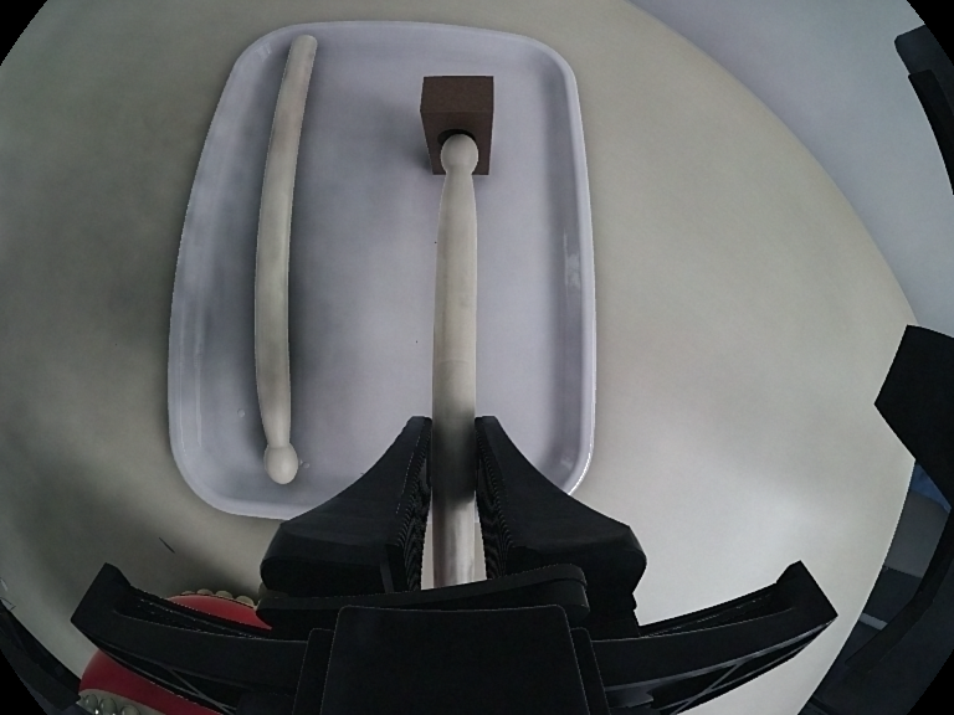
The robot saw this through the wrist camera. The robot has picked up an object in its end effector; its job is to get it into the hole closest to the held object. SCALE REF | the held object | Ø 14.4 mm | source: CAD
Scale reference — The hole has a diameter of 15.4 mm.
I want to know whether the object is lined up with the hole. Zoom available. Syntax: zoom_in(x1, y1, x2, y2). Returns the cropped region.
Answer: zoom_in(370, 100, 530, 260)
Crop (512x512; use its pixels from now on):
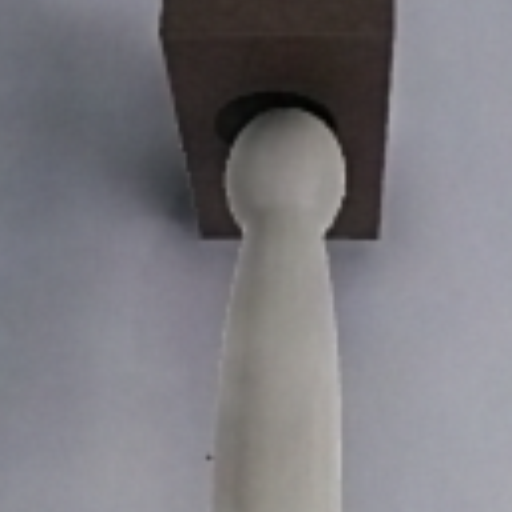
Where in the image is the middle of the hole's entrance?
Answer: (275, 125)
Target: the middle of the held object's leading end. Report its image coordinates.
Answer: (287, 117)
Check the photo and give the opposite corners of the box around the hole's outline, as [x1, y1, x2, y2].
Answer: [214, 91, 336, 157]
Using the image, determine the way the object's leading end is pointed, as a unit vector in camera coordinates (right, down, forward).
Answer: [0.01, -1.00, 0.10]
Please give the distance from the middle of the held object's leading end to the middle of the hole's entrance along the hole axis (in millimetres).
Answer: 1 mm
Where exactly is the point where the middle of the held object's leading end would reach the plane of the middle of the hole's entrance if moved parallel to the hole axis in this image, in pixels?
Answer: (287, 111)
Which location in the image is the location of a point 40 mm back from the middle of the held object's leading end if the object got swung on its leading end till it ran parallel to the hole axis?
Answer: (276, 406)
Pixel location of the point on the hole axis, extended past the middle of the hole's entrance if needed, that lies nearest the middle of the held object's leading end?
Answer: (274, 130)
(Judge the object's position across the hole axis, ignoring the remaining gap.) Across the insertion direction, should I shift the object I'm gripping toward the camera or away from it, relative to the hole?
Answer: I should shift it away from the camera.
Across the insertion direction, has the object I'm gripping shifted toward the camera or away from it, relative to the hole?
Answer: It has shifted toward the camera.
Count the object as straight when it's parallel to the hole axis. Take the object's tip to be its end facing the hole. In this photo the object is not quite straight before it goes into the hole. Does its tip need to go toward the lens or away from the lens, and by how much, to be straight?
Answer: Toward the lens, 4°
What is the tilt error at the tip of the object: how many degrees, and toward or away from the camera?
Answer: 4° away from the camera
